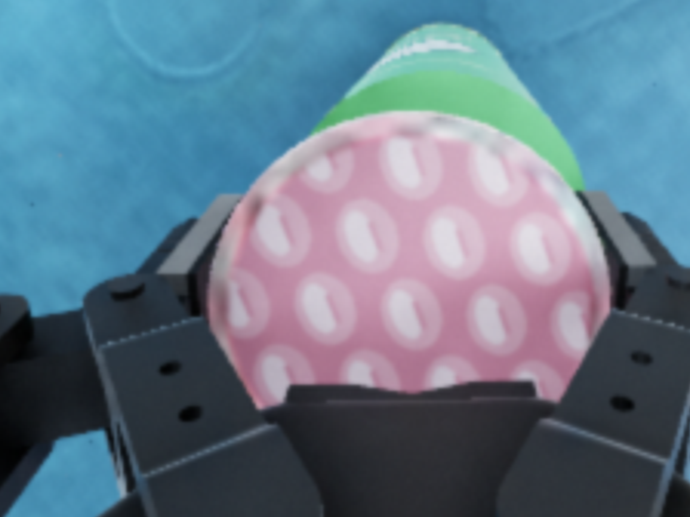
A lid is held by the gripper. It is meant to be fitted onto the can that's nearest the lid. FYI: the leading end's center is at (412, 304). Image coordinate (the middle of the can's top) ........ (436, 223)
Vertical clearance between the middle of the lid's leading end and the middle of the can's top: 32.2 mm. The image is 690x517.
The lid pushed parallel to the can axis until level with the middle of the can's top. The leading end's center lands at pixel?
(417, 245)
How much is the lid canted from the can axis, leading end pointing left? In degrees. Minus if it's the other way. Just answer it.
2
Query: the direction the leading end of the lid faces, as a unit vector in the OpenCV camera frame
[-0.04, -0.16, 0.99]
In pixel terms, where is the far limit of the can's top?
(429, 365)
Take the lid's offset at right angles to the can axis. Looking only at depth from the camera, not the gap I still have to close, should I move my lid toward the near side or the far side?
Toward the near side.
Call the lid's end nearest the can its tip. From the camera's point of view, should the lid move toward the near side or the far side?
Toward the near side.
